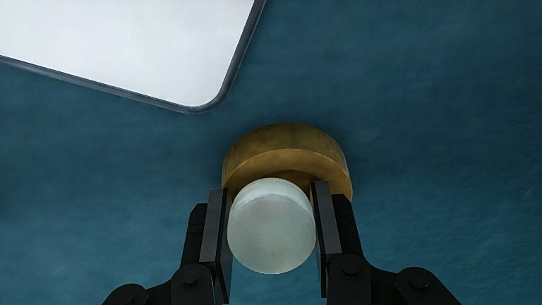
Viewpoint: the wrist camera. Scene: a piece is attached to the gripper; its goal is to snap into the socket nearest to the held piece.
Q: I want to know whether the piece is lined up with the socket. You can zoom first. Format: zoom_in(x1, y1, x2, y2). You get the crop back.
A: zoom_in(160, 75, 390, 305)
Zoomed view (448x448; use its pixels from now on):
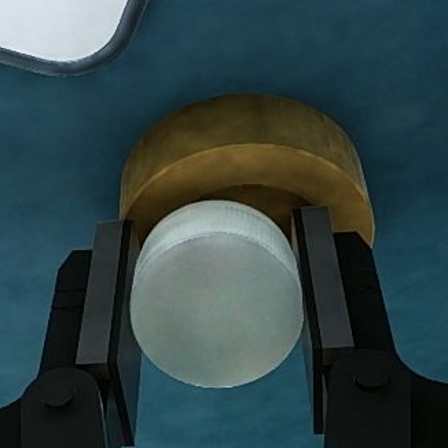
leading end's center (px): (216, 272)
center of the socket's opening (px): (246, 244)
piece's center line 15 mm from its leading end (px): (216, 310)
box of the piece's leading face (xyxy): [137, 199, 295, 341]
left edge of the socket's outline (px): (166, 250)
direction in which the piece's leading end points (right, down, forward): [0.00, -0.32, 0.95]
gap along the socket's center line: 7.5 mm
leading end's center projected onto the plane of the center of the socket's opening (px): (215, 244)
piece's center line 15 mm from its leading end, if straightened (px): (220, 334)
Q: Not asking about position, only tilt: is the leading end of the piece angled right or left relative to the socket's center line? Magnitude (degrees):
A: right, 1°
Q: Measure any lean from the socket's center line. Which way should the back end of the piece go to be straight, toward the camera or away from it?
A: Away from the camera, by 22°.
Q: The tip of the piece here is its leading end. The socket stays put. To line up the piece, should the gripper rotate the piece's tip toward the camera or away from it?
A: Rotate the tip 22° toward the camera.
